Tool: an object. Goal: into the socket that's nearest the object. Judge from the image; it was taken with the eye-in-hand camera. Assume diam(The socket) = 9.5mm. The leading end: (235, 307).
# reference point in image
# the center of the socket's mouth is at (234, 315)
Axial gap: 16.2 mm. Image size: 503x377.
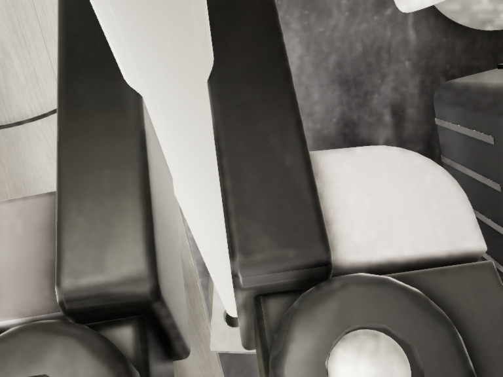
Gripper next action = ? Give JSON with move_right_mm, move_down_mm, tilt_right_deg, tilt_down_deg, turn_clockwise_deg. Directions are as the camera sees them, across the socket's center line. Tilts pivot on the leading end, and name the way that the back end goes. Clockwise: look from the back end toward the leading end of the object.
{"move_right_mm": -1.0, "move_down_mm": 2.1, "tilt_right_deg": -1, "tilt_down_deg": 1, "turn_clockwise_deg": 0}
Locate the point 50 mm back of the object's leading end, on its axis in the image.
(230, 288)
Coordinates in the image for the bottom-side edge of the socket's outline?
(234, 327)
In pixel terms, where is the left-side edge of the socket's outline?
(223, 315)
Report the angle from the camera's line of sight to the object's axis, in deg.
7°
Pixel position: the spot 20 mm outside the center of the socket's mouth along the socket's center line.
(232, 311)
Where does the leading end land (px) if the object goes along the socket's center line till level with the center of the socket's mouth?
(237, 310)
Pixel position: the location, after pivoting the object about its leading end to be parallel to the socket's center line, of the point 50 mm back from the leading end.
(227, 291)
